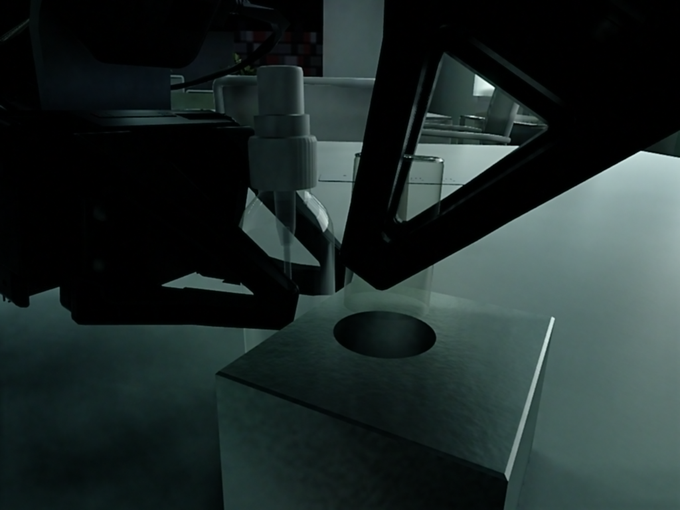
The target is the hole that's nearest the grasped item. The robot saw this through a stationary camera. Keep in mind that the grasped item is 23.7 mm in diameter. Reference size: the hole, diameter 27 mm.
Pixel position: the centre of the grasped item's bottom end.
(385, 304)

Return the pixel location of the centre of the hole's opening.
(384, 332)

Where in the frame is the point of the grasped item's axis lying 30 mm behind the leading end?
(395, 196)

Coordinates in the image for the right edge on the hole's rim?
(436, 336)

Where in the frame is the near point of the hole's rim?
(382, 358)

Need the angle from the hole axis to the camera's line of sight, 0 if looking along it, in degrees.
63.1°

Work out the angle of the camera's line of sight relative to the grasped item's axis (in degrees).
71.6°

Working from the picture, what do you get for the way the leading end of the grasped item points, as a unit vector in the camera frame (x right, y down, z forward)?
[-0.07, 0.97, 0.22]

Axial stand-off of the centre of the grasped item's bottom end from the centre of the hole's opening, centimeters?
0.45 cm

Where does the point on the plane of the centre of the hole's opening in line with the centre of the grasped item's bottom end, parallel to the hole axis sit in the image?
(384, 319)

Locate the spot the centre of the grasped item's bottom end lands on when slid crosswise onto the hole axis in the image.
(385, 317)

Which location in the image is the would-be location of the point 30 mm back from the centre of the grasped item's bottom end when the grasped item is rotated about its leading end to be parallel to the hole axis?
(391, 198)

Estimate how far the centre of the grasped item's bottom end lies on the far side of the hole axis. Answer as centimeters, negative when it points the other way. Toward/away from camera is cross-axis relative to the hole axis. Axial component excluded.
0.79

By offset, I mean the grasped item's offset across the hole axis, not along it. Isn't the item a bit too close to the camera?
No

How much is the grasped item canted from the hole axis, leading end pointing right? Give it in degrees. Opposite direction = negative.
-1.9

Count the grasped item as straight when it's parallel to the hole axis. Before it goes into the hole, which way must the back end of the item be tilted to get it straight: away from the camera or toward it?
The back end must be tilted 5.3° toward the camera.

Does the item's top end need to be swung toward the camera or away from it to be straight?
The top end needs to be swung toward the camera.
